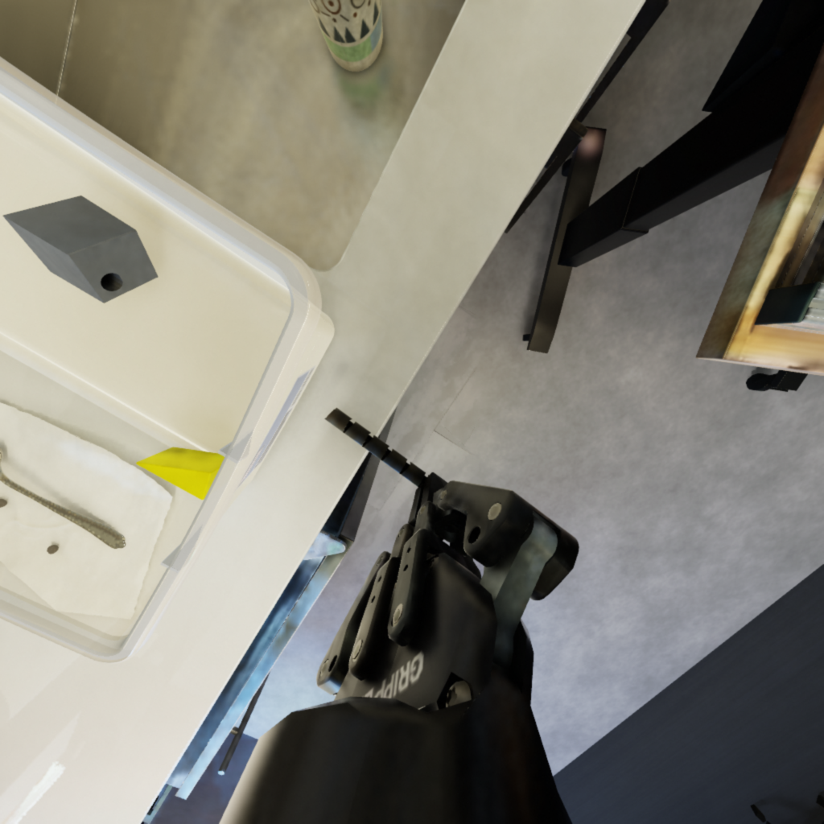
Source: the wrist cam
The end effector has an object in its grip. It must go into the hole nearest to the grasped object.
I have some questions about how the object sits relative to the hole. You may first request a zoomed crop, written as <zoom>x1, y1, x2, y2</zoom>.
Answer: <zoom>0, 90, 430, 520</zoom>
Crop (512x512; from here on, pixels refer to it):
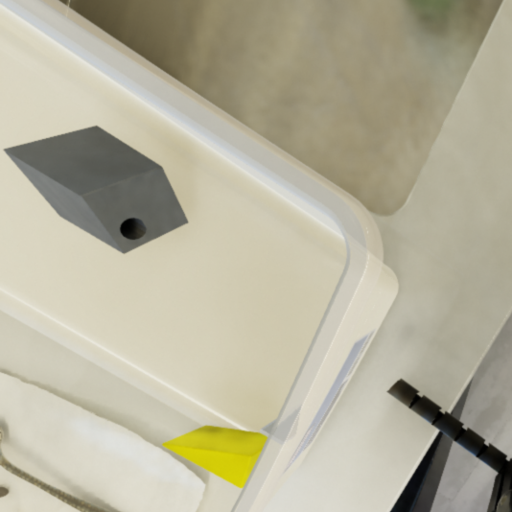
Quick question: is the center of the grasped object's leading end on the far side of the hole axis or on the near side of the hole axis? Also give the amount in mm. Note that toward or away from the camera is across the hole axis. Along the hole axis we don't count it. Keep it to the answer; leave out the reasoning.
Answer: Near side, 0.4 mm
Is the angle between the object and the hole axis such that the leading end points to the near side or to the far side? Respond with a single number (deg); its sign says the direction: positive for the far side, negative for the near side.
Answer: 1.3
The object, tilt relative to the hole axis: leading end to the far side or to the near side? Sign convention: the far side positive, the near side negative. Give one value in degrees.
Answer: 1.3
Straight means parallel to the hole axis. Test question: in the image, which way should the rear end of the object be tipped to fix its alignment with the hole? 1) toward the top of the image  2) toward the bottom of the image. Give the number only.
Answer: 1
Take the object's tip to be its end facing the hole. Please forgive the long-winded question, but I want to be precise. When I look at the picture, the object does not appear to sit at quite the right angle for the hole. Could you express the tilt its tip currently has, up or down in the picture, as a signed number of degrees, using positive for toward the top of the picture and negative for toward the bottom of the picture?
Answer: +5.0°
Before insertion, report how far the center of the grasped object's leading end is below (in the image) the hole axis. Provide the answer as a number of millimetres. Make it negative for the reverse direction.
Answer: -0.2
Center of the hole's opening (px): [133, 229]
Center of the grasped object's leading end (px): [392, 384]
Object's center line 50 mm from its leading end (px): [465, 437]
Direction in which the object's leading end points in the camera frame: [-0.80, -0.60, -0.07]
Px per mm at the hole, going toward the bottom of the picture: 2.1
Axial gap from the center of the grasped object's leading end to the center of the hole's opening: 148.0 mm
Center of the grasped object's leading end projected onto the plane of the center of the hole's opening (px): [133, 228]
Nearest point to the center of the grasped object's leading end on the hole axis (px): [392, 384]
